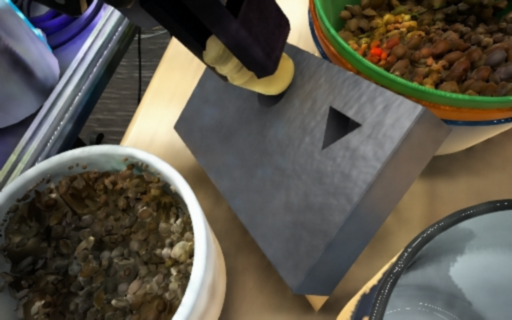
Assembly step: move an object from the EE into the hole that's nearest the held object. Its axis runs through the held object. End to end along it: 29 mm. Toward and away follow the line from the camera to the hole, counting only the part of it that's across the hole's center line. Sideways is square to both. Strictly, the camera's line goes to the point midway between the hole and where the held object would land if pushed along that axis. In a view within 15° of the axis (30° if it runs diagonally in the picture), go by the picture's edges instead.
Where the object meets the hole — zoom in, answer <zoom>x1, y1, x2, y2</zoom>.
<zoom>180, 0, 350, 170</zoom>
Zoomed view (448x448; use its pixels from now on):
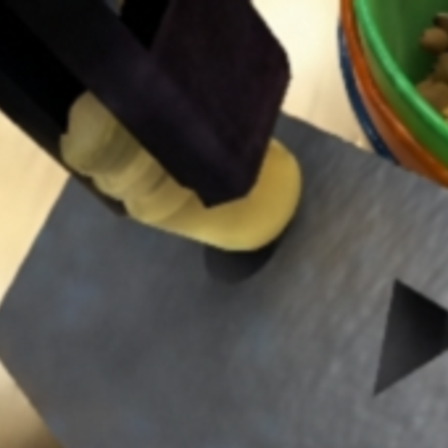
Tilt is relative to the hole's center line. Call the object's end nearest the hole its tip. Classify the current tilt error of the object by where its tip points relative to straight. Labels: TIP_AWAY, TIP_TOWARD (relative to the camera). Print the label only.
TIP_AWAY
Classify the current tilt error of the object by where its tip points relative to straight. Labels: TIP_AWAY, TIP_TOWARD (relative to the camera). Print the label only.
TIP_AWAY
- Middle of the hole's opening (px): [248, 224]
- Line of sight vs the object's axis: 48°
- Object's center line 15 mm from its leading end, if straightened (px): [179, 147]
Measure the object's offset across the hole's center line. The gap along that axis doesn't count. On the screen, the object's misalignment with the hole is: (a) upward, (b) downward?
(a) upward
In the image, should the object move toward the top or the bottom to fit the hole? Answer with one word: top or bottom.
bottom
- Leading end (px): [265, 200]
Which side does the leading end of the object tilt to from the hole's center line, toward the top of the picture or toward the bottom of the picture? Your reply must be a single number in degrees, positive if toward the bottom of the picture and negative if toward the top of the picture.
-7
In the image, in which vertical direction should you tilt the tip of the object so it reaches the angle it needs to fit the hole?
Down
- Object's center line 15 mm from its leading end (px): [178, 165]
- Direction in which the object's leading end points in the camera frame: [0.73, 0.13, 0.67]
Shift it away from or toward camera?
Away
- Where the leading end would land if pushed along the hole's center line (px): [278, 208]
